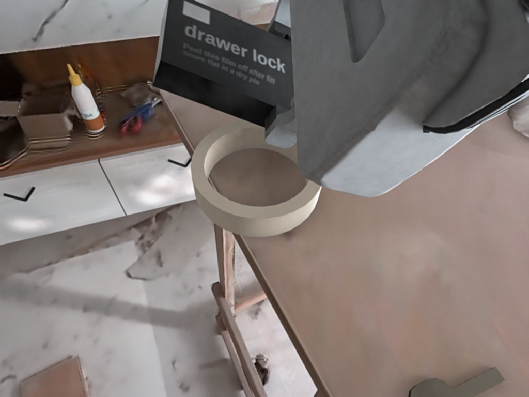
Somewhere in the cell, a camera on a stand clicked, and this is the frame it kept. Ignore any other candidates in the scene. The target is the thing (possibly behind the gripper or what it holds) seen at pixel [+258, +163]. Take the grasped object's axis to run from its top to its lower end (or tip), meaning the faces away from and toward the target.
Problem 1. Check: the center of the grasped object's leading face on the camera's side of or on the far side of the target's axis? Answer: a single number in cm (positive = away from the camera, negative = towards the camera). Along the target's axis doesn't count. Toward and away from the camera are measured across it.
2.88

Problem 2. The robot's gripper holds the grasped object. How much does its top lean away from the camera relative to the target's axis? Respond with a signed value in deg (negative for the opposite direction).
-9

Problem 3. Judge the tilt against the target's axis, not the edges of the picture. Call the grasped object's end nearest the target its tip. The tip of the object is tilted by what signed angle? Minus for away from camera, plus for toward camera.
-9°

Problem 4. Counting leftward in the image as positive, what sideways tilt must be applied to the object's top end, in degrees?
25°

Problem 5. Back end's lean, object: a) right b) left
a

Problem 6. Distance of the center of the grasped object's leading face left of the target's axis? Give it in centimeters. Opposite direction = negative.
-0.52
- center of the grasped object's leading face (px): (270, 95)
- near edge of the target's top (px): (253, 218)
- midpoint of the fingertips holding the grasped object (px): (273, 89)
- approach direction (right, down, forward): [-0.05, 0.60, 0.80]
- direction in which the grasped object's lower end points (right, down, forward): [-0.46, 0.39, 0.79]
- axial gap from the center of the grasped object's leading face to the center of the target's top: 3.49 cm
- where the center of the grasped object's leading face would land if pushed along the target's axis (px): (267, 135)
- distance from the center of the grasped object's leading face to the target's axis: 2.93 cm
